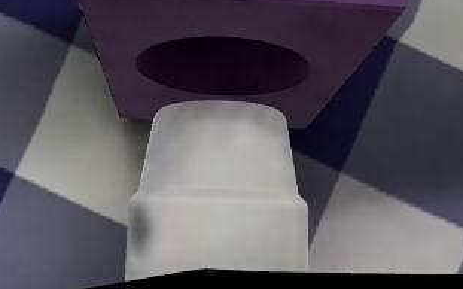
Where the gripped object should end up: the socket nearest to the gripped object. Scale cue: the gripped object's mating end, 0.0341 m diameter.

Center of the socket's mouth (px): [223, 70]
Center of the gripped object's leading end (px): [220, 109]
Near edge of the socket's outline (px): [224, 36]
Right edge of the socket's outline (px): [310, 74]
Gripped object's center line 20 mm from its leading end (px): [218, 201]
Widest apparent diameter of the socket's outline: 176 px
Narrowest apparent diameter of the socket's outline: 59 px
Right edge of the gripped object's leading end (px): [284, 110]
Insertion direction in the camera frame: [0.05, -1.00, 0.01]
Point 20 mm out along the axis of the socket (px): [218, 162]
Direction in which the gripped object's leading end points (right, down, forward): [0.02, -1.00, -0.09]
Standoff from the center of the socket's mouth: 7.7 mm
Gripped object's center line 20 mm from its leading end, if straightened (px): [216, 200]
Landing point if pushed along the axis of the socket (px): [221, 74]
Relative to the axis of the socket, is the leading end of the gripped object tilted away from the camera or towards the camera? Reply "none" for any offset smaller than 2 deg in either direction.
Towards
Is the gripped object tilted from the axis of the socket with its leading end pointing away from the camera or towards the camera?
Towards
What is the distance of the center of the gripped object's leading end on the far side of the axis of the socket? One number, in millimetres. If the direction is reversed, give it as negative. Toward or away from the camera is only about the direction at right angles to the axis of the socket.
2.8
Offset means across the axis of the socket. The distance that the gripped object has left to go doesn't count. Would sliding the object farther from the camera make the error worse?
Yes
